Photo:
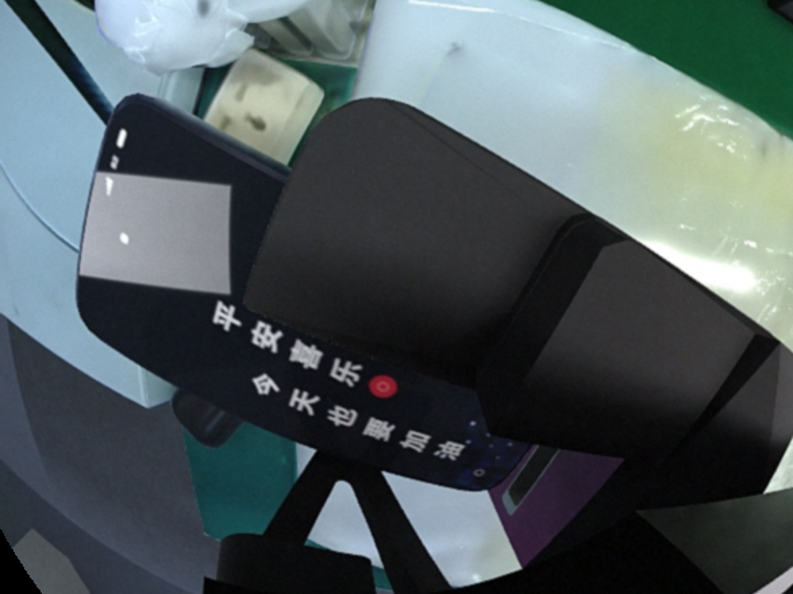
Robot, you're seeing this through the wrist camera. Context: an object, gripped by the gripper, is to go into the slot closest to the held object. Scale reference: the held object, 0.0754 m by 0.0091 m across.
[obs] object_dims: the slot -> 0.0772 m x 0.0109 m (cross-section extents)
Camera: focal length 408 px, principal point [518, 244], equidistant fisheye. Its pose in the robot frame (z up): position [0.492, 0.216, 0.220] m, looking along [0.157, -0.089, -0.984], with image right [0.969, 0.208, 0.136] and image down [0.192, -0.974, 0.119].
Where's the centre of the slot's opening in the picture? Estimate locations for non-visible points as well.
[558, 432]
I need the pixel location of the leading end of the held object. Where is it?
[545, 419]
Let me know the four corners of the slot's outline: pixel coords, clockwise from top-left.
[602, 345], [617, 358], [515, 508], [507, 490]
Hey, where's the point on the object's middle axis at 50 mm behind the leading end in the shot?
[407, 373]
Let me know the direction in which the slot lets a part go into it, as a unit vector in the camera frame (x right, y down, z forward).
[0.81, 0.42, 0.40]
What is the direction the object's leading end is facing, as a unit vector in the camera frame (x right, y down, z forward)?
[0.82, 0.44, 0.38]
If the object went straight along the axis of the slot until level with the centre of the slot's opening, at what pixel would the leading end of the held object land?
[587, 429]
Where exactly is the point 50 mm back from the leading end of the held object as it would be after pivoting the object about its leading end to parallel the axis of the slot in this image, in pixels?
[407, 377]
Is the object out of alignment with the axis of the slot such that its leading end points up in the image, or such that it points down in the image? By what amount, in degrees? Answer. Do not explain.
Down, 1°
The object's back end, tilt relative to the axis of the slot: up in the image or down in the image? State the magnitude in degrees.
Up, 1°
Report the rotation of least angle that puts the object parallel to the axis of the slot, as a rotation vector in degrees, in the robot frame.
[1, 2, 0]
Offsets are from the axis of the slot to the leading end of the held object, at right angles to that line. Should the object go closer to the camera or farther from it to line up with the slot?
Farther
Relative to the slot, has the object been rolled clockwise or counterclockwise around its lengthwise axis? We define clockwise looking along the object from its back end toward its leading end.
Clockwise
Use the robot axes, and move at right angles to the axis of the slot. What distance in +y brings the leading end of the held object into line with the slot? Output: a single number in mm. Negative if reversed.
-10
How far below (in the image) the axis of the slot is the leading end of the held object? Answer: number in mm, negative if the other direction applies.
-4
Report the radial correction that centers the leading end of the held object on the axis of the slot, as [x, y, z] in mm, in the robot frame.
[-5.9, -9.6, -11.6]
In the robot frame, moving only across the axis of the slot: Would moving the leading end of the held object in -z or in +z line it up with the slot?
-z
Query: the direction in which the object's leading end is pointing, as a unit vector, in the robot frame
[0.93, -0.29, -0.21]
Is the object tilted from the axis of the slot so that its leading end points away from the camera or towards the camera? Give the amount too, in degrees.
Towards, 1°
